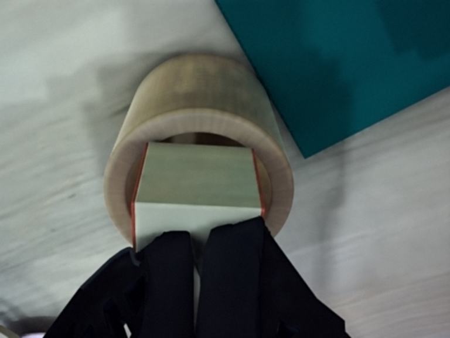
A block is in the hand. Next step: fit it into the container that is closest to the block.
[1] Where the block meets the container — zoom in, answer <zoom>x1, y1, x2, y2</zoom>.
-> <zoom>30, 30, 300, 300</zoom>
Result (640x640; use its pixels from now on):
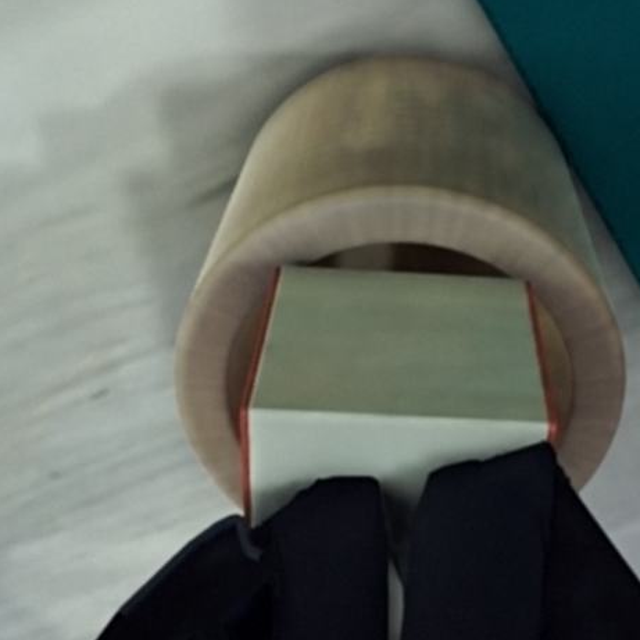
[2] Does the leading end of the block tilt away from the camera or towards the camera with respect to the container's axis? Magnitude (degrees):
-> 2° towards
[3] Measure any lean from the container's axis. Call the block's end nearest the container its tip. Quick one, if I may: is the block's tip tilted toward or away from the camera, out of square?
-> Toward
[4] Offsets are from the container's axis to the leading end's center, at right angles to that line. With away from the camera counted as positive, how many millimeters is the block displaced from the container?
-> -4.9 mm
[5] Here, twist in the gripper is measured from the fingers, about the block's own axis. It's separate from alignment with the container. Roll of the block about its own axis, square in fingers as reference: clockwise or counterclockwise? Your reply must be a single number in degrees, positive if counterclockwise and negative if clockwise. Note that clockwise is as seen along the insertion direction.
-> -11
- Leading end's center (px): (398, 372)
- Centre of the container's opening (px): (401, 400)
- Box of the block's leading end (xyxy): [276, 264, 530, 468]
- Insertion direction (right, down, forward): [-0.03, -0.50, 0.86]
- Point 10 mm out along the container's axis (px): (399, 447)
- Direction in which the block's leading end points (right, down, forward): [-0.03, -0.53, 0.85]
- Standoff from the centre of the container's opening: 1.0 mm
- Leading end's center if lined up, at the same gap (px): (401, 405)
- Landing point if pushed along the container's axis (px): (398, 368)
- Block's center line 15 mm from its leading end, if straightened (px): (395, 444)
